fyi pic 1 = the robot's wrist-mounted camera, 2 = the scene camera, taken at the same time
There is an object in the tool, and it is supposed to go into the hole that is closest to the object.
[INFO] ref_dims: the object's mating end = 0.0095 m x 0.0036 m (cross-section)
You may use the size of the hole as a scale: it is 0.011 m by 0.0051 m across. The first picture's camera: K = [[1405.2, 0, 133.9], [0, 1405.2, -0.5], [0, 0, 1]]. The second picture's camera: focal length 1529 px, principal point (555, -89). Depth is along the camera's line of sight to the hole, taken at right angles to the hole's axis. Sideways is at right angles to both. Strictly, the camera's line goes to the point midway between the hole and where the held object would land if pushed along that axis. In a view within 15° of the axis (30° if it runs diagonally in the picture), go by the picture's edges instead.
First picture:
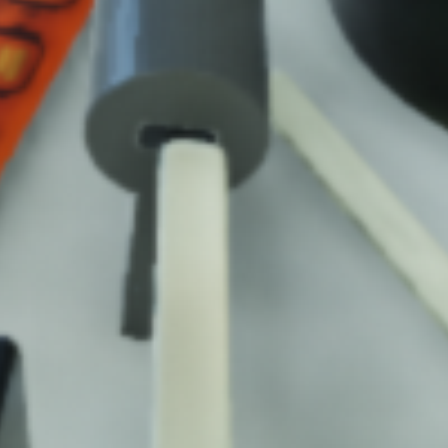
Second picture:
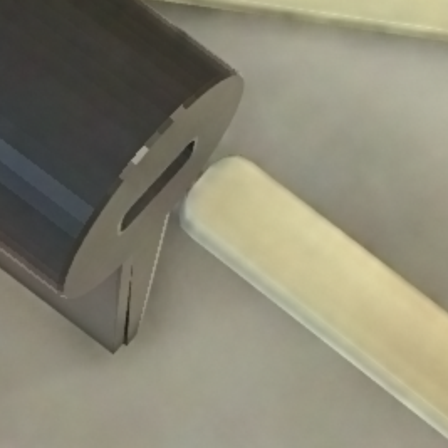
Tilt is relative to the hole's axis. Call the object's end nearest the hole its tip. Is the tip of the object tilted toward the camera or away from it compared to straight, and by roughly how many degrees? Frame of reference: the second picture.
Toward the camera, 5.6°

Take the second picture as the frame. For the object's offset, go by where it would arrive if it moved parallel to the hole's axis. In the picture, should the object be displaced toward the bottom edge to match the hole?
Yes

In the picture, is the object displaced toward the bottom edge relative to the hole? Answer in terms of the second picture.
No

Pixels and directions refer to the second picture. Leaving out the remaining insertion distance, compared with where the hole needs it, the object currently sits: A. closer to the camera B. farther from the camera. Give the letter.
A

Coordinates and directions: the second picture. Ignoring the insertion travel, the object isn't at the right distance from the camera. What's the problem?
It's too close to the camera.

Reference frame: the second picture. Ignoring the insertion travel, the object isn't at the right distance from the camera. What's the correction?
Move it farther from the camera.
